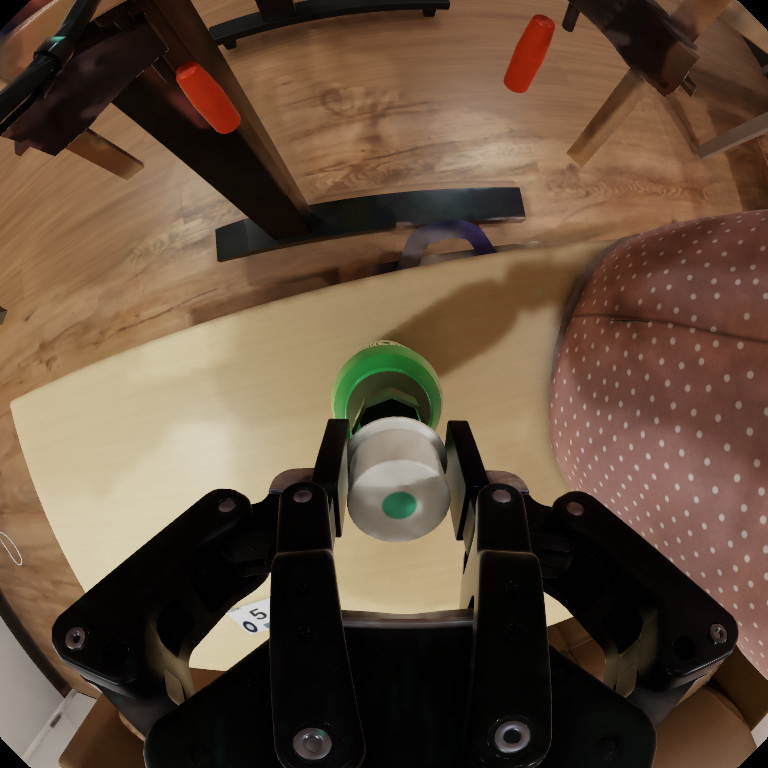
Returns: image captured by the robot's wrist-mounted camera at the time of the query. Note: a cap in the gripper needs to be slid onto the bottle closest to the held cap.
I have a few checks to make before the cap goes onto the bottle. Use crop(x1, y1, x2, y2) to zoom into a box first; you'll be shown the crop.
crop(300, 360, 470, 530)
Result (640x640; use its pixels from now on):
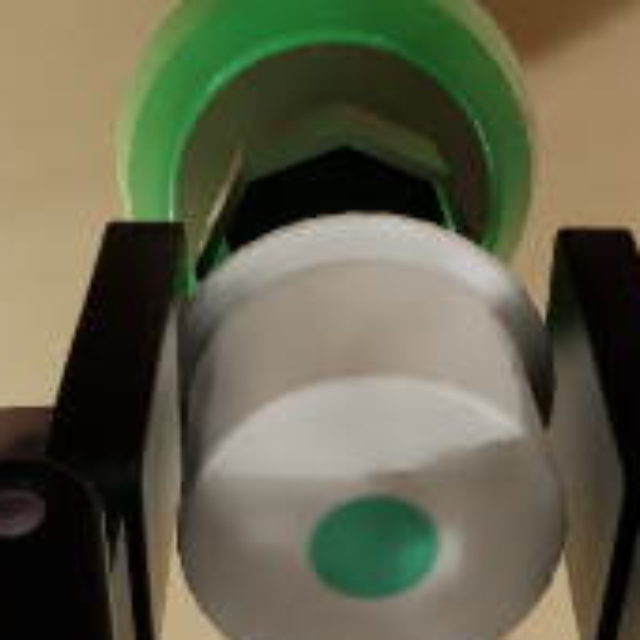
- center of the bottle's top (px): [340, 277]
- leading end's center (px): [357, 392]
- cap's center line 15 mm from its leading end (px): [368, 486]
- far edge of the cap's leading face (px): [376, 548]
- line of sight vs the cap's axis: 31 degrees
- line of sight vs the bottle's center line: 16 degrees
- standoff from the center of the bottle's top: 14.6 mm
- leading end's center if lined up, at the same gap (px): [345, 321]
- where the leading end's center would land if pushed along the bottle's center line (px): [350, 341]

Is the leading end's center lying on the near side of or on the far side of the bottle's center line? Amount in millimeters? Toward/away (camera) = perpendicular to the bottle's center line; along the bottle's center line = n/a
6.9 mm to the far side

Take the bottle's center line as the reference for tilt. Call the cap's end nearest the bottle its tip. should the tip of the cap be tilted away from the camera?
yes

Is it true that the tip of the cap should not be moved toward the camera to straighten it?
Yes
